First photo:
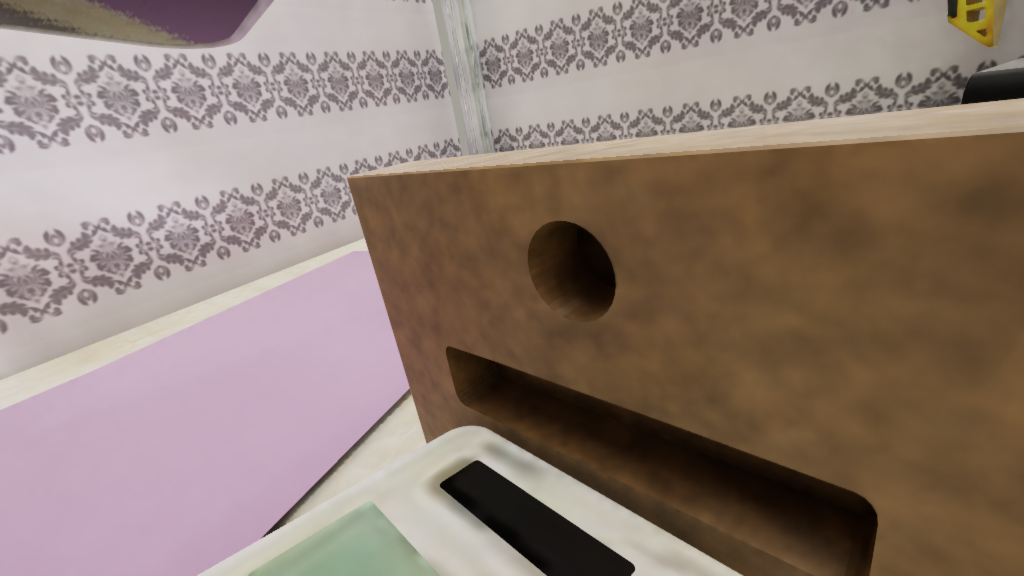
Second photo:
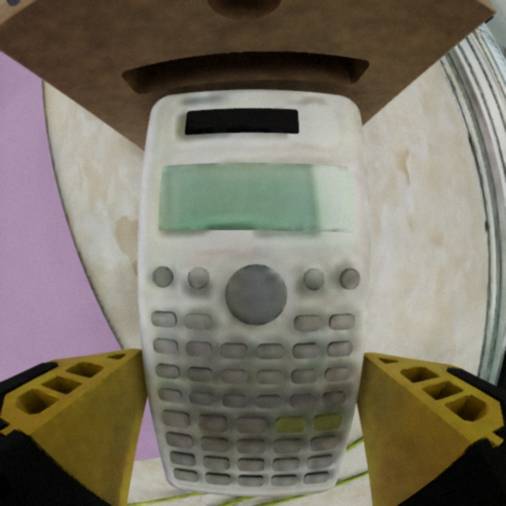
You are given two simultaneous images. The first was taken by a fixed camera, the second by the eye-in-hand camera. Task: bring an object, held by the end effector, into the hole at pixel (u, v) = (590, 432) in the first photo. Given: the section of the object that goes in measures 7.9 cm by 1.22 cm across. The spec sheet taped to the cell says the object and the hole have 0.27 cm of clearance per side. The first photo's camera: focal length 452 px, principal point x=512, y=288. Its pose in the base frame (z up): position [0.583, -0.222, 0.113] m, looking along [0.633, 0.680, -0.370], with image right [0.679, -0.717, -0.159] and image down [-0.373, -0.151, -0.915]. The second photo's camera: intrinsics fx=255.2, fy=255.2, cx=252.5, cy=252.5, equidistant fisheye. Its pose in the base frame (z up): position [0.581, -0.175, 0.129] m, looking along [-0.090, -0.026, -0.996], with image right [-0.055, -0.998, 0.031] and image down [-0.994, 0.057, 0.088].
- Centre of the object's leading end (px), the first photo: x=599, y=511
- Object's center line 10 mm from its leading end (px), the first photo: x=564, y=544
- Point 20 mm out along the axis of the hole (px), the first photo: x=519, y=504
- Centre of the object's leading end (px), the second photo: x=255, y=95
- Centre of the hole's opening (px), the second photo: x=246, y=67
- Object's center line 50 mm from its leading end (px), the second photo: x=253, y=223
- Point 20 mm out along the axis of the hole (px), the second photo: x=249, y=116
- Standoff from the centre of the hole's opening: 4 mm
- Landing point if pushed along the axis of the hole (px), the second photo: x=254, y=87
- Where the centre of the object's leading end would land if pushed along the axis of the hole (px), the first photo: x=611, y=497
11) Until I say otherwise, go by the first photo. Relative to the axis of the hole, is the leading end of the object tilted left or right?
Right
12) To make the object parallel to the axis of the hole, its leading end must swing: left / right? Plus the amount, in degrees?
Left, 6 degrees
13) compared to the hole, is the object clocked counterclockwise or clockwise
counterclockwise
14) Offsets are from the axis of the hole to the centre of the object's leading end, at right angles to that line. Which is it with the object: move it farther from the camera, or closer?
Move it closer to the camera, 10 mm.
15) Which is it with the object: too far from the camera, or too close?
Too far from the camera, 10 mm.
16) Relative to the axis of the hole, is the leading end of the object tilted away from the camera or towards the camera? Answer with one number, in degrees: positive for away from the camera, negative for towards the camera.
2
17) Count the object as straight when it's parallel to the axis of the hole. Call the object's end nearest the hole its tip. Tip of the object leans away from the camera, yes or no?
Yes
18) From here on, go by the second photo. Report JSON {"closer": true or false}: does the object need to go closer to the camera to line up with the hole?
{"closer": true}
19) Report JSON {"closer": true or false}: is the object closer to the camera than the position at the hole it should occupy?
{"closer": false}
